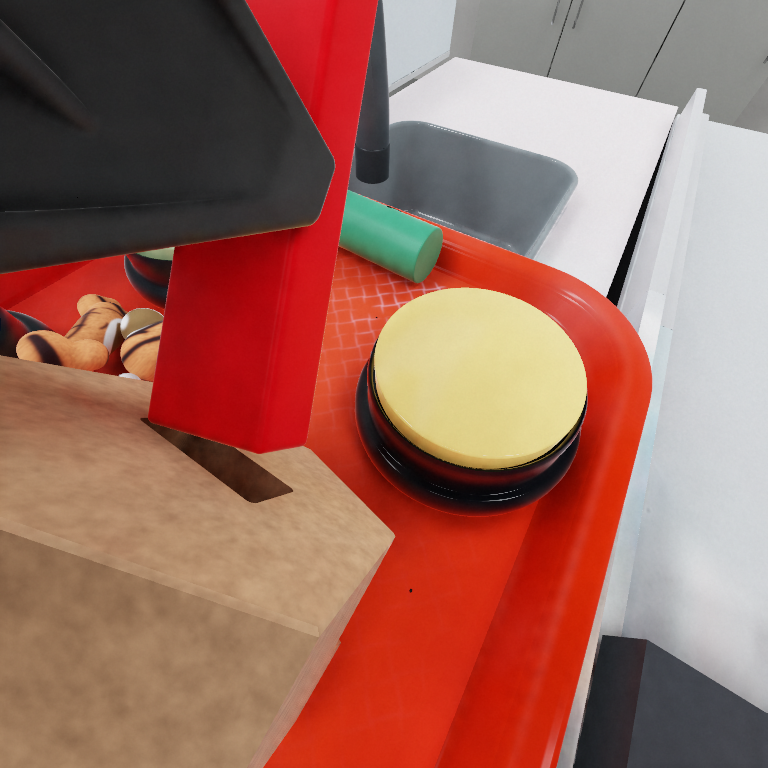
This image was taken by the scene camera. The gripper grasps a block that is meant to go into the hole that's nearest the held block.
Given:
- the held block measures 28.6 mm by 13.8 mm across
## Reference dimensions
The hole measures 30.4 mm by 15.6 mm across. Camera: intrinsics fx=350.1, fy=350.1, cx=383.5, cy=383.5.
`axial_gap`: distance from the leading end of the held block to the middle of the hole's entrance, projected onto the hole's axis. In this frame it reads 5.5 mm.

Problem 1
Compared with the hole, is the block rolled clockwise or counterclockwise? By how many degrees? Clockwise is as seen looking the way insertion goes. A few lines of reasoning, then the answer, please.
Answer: Across its leading end, its midline runs from [196, 438] to [252, 432]
Matched to the hole, that would run from [199, 439] to [250, 431]
So it's rolled about 6° clockwise
So: clockwise, 6°
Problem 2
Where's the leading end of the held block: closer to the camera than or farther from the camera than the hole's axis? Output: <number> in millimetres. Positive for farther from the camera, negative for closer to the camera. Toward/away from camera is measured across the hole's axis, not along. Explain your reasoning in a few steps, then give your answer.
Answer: Leading end at [227, 435], hole at [219, 455]
Gap along the axis ≈ 5.5 mm
Pushed straight in, it lands at [213, 460]
Its miss has a component of 6.4 px closer to the camera
Scale that way ≈ 1.93 px/mm
Offset = 6.4 / 1.93 = 3.3 mm
So: -3.3
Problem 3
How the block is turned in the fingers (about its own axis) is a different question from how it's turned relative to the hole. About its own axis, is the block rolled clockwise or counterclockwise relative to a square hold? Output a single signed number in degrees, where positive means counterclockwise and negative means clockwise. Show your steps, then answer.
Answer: Across its leading end, its midline runs from [196, 438] to [252, 432]
Square in the fingers, that would run from [191, 436] to [257, 433]
So it's rolled about 10° counterclockwise
So: 10
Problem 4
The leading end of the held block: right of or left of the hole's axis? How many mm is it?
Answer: left, 0.7 mm
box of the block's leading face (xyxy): [143, 419, 308, 457]
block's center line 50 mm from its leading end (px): [268, 179]
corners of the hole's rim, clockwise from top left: [136, 417], [197, 420], [295, 491], [251, 504]
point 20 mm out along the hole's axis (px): [268, 370]
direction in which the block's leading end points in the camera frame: [-0.16, 0.99, 0.01]
